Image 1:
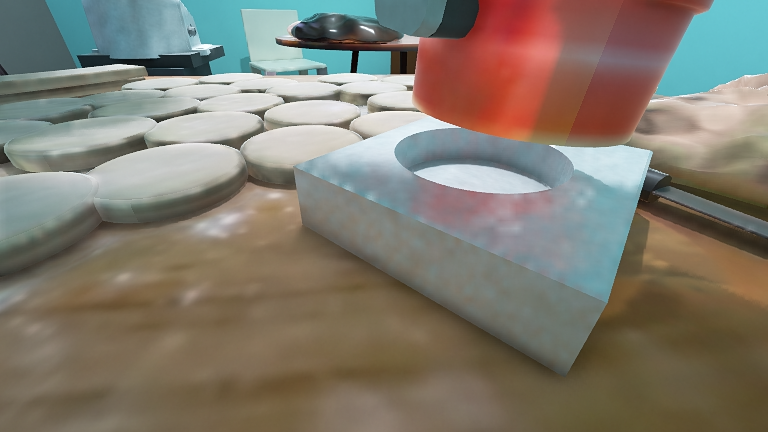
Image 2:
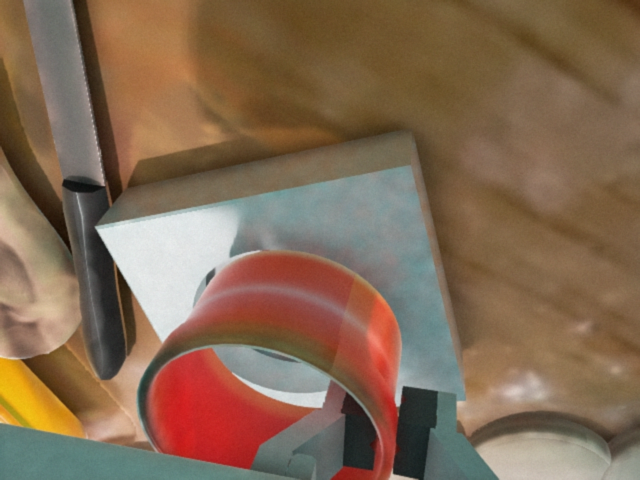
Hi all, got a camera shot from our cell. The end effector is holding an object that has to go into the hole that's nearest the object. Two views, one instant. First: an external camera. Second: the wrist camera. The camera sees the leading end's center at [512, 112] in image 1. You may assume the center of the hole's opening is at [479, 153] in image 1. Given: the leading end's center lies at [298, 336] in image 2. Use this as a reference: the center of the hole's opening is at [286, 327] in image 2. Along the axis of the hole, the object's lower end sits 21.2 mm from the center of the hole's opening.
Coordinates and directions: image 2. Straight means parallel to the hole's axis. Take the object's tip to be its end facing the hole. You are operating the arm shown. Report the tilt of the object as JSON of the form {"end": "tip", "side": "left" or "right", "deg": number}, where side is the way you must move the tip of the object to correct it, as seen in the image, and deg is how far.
{"end": "tip", "side": "left", "deg": 4.6}
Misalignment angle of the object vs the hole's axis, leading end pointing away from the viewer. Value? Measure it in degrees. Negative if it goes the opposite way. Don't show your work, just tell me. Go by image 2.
1.0
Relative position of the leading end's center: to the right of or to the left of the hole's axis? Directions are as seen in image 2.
right
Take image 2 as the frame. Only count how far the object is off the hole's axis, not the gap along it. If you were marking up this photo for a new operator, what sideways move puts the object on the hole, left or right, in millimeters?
Left, 4.7 mm
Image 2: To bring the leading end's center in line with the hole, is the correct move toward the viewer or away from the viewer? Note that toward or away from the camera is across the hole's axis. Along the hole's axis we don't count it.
away
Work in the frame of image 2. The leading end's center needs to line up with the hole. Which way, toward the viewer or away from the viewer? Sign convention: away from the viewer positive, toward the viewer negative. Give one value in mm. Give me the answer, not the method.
18.2
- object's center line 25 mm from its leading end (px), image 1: [539, 21]
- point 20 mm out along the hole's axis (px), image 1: [488, 102]
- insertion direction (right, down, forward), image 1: [-0.01, 0.84, 0.54]
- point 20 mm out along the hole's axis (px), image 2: [275, 368]
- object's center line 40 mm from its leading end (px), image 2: [261, 437]
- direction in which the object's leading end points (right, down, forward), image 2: [0.21, -0.53, 0.82]
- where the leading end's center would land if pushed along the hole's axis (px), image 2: [308, 294]
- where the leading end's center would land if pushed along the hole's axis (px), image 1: [498, 172]
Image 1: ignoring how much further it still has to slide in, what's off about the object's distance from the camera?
it's too close
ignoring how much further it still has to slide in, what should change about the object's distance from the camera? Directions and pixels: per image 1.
make it farther
